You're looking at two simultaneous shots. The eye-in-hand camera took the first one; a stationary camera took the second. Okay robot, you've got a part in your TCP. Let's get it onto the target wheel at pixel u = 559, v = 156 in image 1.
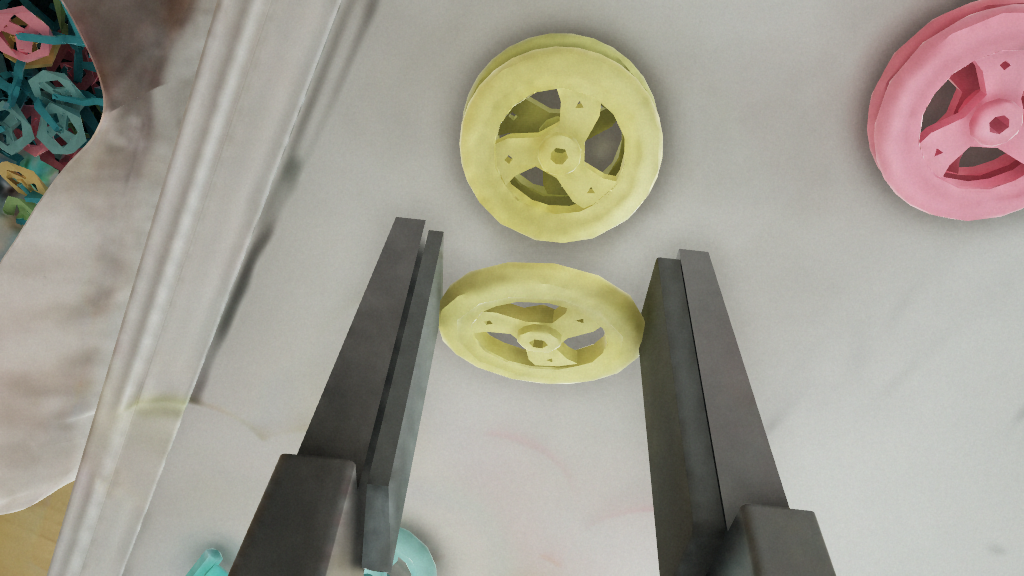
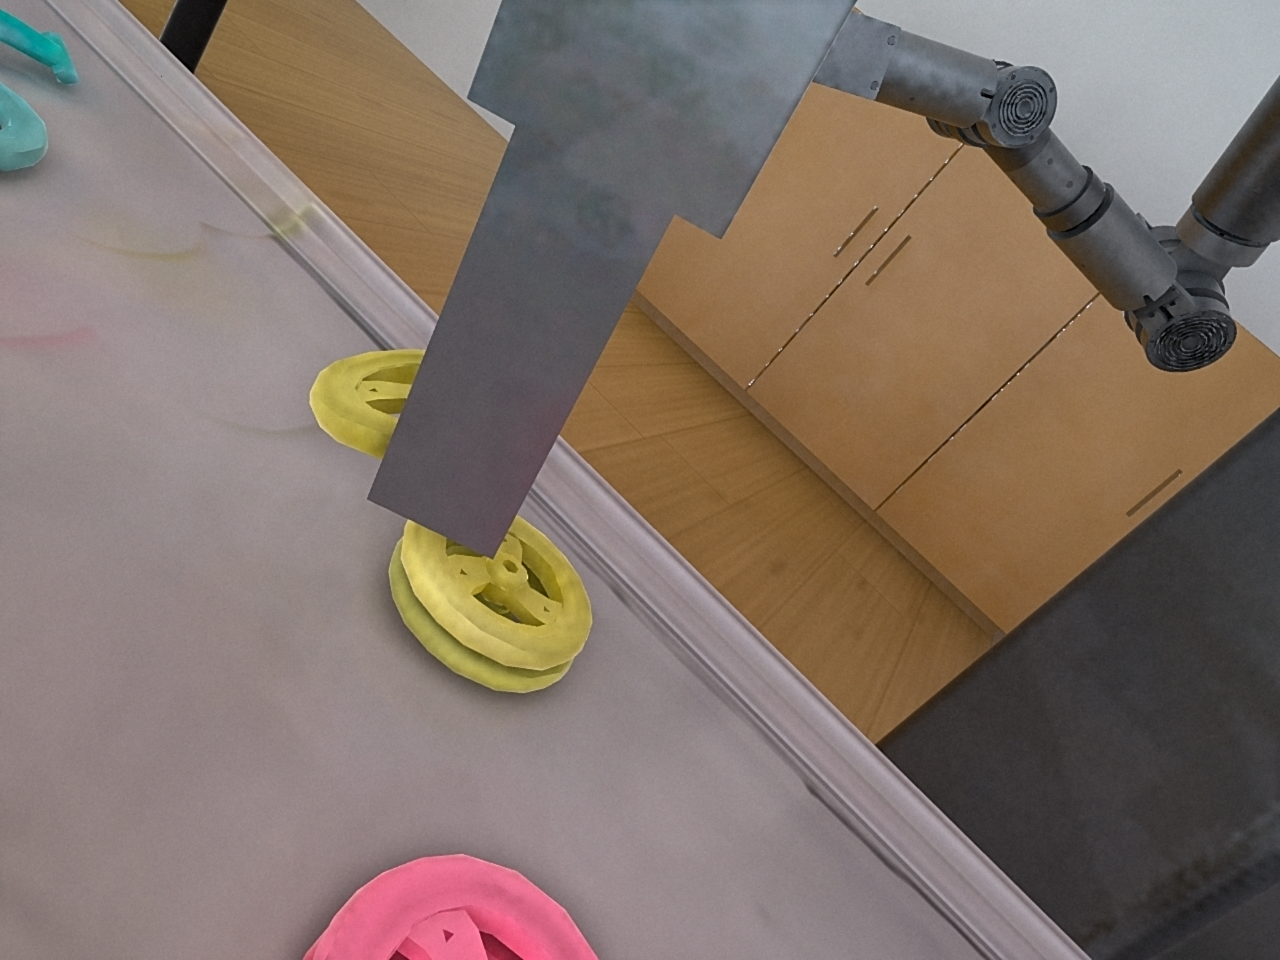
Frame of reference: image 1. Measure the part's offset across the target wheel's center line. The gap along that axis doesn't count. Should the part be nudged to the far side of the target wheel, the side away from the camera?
No
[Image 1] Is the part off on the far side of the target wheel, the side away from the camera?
Yes
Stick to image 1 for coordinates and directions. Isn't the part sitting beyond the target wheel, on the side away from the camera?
Yes
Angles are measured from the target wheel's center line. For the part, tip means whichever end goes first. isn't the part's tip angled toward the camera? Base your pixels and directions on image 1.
yes
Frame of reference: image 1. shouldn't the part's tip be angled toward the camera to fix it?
no
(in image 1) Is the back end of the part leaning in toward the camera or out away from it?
away
